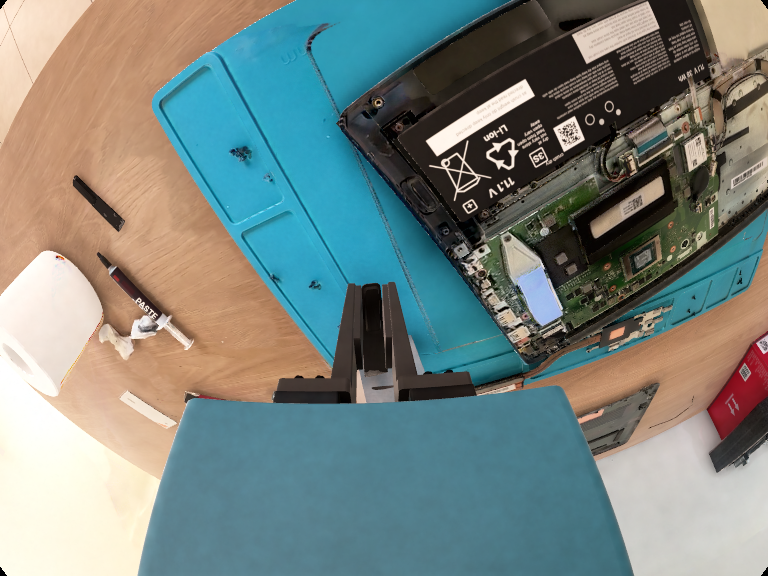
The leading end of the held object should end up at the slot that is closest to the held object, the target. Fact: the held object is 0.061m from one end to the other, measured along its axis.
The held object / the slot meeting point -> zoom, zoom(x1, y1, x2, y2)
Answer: zoom(300, 290, 430, 420)
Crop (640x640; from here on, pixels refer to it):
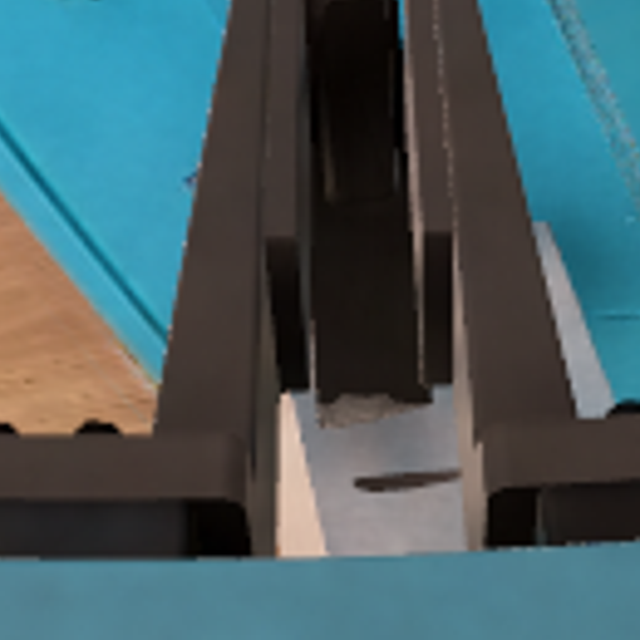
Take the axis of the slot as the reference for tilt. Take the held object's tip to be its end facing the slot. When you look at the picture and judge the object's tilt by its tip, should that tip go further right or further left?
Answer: The tip should go further left.
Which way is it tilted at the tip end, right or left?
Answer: right
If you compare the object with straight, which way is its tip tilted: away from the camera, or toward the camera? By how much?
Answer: Toward the camera, 17 degrees
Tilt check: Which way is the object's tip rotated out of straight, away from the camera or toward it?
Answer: The tip is rotated 17° toward the camera.
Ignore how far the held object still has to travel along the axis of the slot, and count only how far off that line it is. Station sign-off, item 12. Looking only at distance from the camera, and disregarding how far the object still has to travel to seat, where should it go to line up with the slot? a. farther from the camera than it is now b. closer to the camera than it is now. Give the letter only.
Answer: a
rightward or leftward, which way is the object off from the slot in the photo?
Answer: leftward
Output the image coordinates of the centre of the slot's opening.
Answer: (411, 480)
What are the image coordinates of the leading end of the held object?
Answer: (374, 422)
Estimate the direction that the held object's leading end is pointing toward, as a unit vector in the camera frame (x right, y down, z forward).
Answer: [0.03, 0.94, 0.35]
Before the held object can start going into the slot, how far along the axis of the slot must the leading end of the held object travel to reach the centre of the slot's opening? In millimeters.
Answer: 14 mm
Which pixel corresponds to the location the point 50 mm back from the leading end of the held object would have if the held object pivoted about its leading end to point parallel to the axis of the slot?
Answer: (435, 145)
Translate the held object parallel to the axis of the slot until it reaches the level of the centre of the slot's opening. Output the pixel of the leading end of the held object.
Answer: (361, 480)
